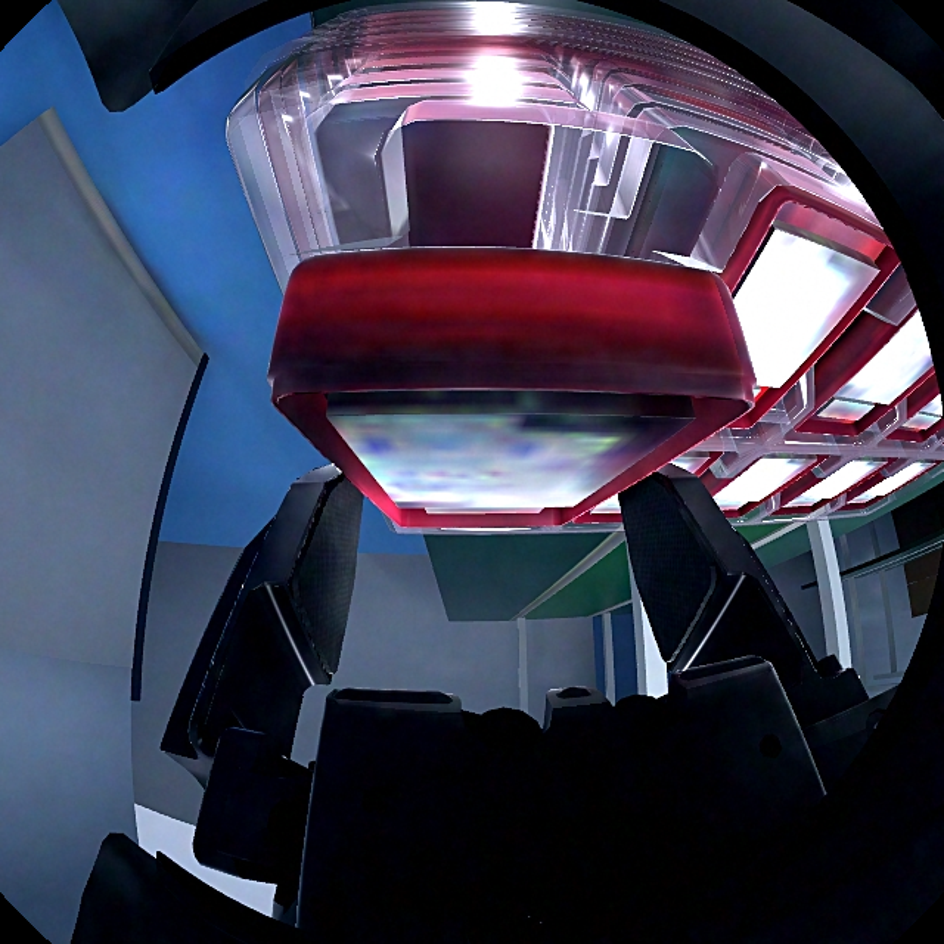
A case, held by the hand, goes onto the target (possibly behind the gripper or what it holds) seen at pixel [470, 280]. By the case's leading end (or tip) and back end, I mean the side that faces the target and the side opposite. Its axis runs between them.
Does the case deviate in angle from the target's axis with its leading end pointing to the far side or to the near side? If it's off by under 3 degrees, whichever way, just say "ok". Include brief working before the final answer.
If it were straight, the case would be seen about 58° from end-on
It's seen about 68° from end-on
Its back end leans 68 - 58 = 10° to the far side, so its leading end points to the near side
=> Near side

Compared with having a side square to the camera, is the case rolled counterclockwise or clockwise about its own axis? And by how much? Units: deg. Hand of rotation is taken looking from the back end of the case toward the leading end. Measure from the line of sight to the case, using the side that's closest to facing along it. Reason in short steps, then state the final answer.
Across its leading end, its midline runs from (368, 416) to (610, 416)
Square to the camera, that would run from (370, 419) to (612, 413)
So it's rolled about 5° clockwise
=> 5 degrees clockwise

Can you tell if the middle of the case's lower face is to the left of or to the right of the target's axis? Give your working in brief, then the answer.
Leading end at (491, 414), target at (470, 280)
Gap along the axis ≈ 52.6 mm
Pushed straight on, it lands at (485, 270)
Its miss has a component of 14.9 px right
Scale that way ≈ 3.25 px/mm
Offset = 14.9 / 3.25 = 4.6 mm
=> Right

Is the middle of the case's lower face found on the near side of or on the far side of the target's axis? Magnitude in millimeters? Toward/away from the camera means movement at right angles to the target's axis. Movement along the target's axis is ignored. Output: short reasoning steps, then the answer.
Leading end at (491, 414), target at (470, 280)
Gap along the axis ≈ 52.6 mm
Pushed straight on, it lands at (485, 270)
Its miss has a component of 9.2 px to the near side
Scale that way ≈ 2.42 px/mm
Offset = 9.2 / 2.42 = 3.8 mm
=> 3.8 mm to the near side

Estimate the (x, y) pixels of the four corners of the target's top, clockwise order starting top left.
(396, 111), (556, 115), (512, 384), (423, 384)

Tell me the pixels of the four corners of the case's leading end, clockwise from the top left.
(286, 252), (731, 269), (560, 473), (399, 473)

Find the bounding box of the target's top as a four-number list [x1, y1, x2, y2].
[396, 111, 556, 384]

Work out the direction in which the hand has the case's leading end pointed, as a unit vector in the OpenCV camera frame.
[-0.01, -0.97, 0.25]

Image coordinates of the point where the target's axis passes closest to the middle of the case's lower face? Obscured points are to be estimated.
(472, 423)

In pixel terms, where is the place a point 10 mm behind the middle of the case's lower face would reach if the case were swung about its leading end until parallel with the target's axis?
(493, 452)
